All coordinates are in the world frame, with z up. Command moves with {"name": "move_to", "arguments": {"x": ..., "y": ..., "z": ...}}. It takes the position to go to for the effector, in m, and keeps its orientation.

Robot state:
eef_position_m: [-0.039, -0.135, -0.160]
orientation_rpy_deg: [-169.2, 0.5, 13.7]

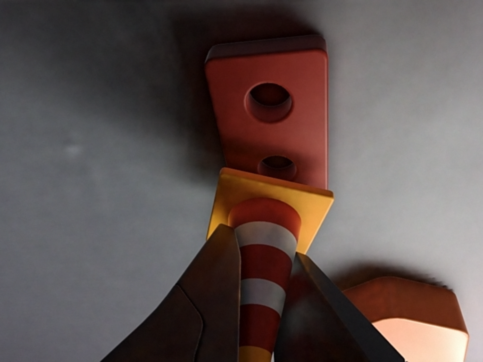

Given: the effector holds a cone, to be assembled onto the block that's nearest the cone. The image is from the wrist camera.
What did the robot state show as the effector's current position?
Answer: [-0.039, -0.135, -0.160]

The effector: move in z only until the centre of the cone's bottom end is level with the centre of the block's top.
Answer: {"name": "move_to", "arguments": {"x": -0.039, "y": -0.135, "z": -0.165}}
